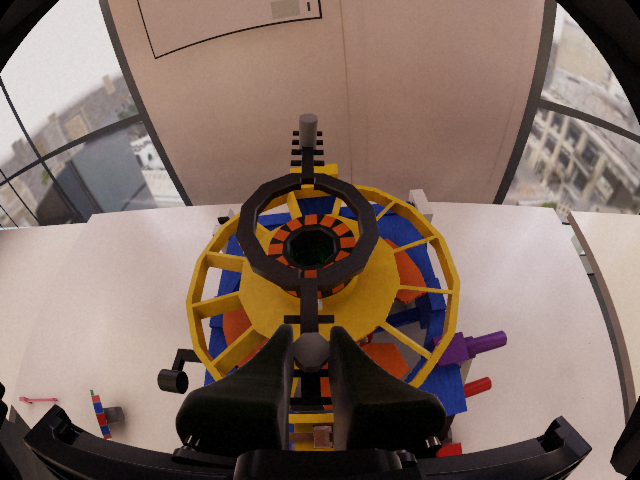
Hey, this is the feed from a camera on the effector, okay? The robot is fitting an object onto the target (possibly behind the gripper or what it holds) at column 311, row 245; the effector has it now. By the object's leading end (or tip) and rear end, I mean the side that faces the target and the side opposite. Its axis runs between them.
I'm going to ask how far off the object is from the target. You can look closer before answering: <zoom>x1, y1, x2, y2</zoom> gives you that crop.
<zoom>80, 90, 470, 480</zoom>
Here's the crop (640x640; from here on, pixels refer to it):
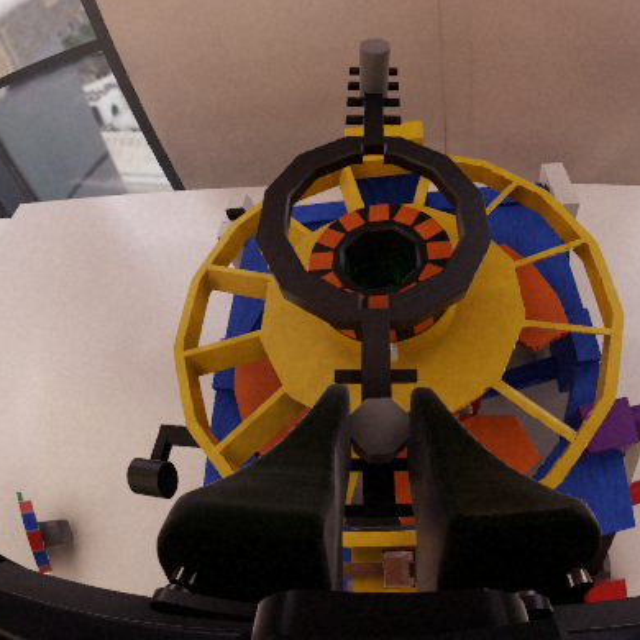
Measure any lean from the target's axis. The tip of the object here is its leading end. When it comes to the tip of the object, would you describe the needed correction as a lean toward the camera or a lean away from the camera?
Toward
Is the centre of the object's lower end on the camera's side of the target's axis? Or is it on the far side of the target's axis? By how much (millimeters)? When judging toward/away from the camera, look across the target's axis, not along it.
camera's side, 0.2 mm
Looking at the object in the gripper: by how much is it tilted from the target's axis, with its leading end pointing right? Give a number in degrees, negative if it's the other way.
-8
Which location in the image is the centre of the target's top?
(379,255)
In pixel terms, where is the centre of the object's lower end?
(373,226)
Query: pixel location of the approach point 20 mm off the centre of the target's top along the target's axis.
(372,222)
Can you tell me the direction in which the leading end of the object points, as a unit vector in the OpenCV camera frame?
[-0.06, 0.55, 0.83]
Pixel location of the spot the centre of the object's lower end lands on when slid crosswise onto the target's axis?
(373,225)
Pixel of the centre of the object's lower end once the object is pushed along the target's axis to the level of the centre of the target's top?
(379,255)
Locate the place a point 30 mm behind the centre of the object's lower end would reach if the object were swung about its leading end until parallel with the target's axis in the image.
(361,166)
